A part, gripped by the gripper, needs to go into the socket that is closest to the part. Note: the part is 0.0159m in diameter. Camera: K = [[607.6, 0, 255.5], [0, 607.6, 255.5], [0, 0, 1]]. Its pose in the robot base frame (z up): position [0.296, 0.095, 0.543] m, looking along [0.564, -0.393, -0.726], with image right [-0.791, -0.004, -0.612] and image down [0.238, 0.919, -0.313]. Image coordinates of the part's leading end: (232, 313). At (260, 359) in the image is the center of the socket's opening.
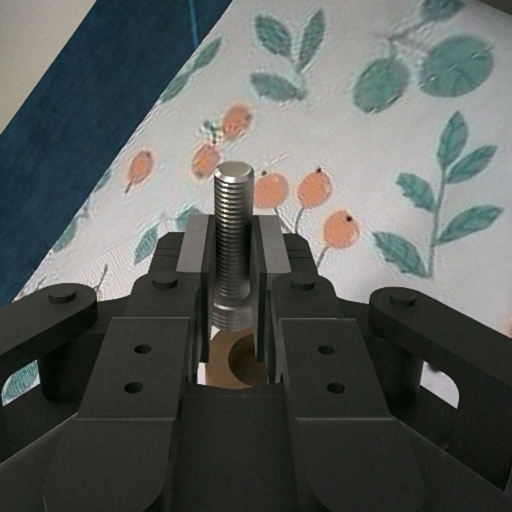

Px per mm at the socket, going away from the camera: 2.6
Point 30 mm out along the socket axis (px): (266, 300)
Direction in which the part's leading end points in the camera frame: [-0.04, 0.76, 0.65]
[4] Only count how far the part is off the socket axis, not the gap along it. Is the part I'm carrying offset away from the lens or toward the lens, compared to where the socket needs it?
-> It's offset toward the lens.
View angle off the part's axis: 44°
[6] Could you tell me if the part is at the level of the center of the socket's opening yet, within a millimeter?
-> No
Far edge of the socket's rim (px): (261, 333)
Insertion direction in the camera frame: [-0.05, 0.68, 0.73]
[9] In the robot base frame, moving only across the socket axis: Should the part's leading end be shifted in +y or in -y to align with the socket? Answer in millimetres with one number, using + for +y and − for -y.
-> -0.2
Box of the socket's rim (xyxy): [228, 333, 292, 387]
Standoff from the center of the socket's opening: 23.9 mm
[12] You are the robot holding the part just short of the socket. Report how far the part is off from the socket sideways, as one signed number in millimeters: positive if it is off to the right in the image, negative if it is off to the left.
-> -9.5 mm
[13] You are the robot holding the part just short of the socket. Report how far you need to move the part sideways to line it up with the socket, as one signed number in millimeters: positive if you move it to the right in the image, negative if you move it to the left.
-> +9.5 mm
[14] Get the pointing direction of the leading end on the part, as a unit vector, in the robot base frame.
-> [0.57, 0.45, -0.69]
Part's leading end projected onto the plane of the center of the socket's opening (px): (230, 359)
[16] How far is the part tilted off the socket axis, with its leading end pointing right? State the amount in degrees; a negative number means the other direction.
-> 1
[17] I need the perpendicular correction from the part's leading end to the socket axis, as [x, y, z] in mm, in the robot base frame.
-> [-7.2, -0.2, -6.2]
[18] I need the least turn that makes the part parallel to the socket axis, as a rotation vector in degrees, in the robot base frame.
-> [-5, -1, -4]
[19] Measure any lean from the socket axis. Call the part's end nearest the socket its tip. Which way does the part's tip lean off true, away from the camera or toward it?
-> Toward
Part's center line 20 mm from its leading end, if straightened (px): (233, 267)
